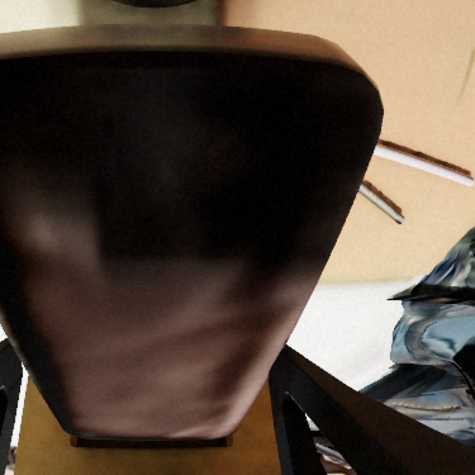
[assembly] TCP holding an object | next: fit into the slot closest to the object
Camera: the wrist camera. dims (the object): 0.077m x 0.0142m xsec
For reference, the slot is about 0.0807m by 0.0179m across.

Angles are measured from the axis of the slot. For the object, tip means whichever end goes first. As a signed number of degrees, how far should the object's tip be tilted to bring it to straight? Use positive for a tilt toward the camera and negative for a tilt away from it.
+2°

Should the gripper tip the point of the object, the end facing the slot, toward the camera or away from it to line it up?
Toward the camera

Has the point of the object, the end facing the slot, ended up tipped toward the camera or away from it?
Away from it

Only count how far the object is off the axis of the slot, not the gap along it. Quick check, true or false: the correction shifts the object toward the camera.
False

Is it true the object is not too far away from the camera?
Yes

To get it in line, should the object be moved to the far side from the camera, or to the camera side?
To the far side from the camera, 2 mm.
